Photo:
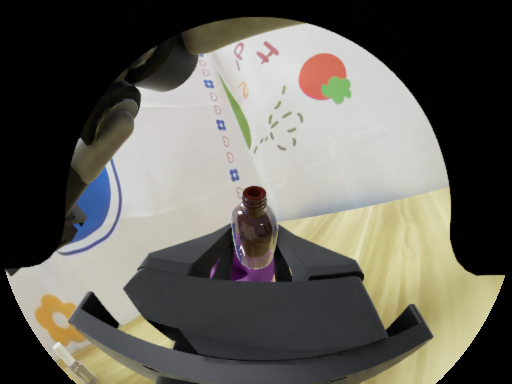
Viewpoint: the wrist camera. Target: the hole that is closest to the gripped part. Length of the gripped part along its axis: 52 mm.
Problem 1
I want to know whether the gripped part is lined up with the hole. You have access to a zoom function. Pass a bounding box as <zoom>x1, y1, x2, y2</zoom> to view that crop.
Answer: <zoom>200, 170, 350, 320</zoom>
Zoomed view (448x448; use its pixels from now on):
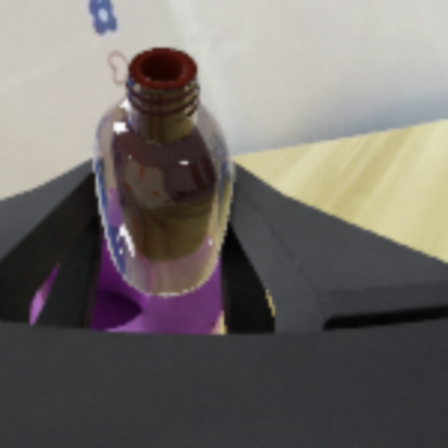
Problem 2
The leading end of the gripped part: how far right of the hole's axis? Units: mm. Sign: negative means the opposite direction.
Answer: 17.3
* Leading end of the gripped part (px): [161, 241]
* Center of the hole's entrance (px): [93, 273]
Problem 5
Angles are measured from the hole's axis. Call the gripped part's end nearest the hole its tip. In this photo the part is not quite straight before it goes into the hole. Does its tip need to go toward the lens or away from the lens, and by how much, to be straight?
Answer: Toward the lens, 8°
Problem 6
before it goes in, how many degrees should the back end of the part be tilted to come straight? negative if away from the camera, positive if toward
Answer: -8°
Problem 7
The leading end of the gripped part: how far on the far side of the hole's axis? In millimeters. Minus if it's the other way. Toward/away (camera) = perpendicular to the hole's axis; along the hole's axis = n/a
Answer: -2.1
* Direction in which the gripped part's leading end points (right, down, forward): [-0.01, 0.79, 0.61]
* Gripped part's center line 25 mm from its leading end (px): [161, 173]
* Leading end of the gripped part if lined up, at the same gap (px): [88, 238]
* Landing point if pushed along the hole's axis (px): [161, 276]
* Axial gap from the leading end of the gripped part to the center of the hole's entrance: 13.5 mm
